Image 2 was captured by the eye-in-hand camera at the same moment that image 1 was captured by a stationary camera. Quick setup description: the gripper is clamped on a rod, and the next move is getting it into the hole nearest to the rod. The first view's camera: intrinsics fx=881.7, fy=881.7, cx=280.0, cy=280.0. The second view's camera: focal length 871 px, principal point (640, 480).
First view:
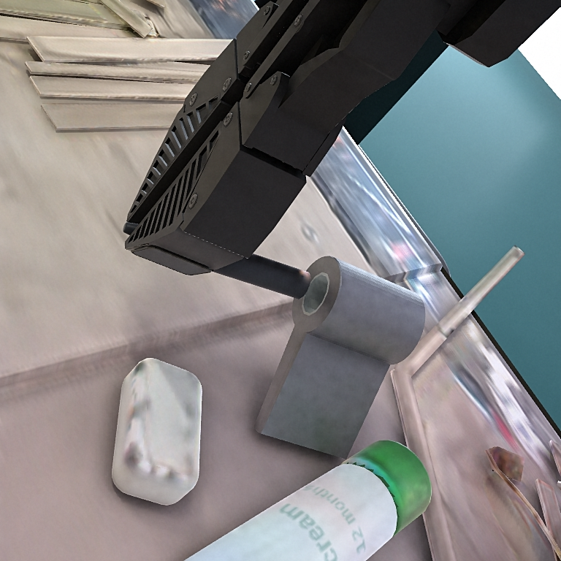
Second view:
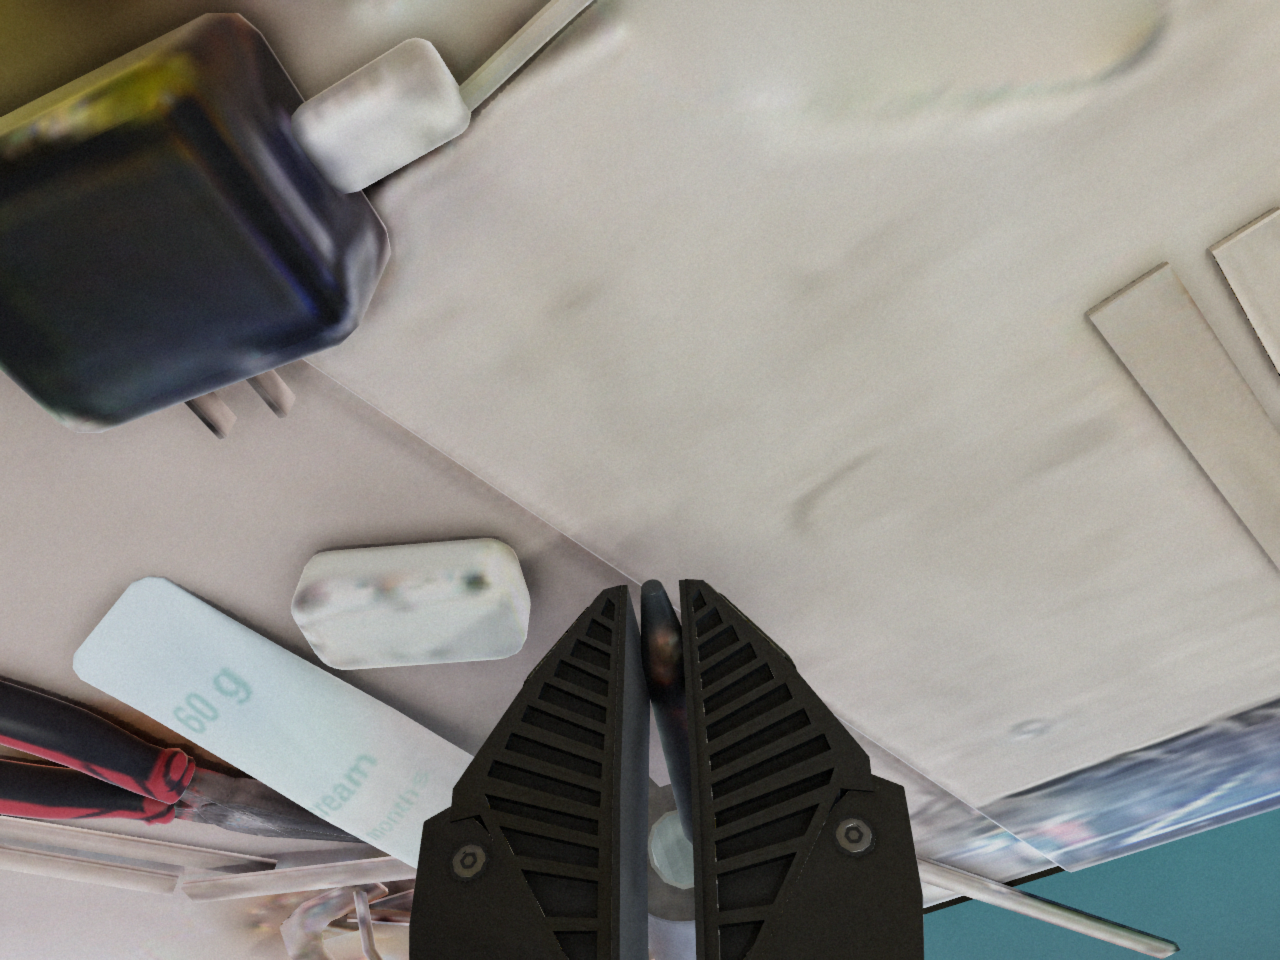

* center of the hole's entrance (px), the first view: (315, 293)
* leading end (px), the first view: (305, 286)
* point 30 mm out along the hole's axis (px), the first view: (251, 268)
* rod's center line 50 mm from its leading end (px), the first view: (191, 248)
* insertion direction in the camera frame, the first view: [0.82, 0.33, 0.47]
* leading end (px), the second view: (704, 828)
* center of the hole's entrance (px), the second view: (683, 847)
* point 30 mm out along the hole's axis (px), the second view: (662, 781)
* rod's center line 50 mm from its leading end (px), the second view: (673, 685)
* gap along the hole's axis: 2.2 mm
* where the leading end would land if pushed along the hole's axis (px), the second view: (705, 833)
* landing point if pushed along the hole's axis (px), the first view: (309, 288)

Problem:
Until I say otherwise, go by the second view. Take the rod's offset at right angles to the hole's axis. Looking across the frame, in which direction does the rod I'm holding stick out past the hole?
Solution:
To the right.

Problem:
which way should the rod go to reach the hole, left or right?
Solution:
left

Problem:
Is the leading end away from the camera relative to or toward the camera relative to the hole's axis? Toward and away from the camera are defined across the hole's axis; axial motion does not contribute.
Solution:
away

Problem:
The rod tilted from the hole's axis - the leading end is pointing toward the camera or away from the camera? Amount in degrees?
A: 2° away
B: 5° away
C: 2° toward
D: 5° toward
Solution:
D

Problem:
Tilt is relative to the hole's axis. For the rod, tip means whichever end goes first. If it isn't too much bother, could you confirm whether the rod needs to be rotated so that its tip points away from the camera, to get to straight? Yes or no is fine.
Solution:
Yes

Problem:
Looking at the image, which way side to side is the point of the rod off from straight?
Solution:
Left

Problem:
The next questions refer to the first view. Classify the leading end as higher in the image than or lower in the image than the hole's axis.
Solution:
higher

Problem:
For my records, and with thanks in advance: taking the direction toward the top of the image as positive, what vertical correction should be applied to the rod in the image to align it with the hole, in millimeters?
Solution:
-1.3 mm
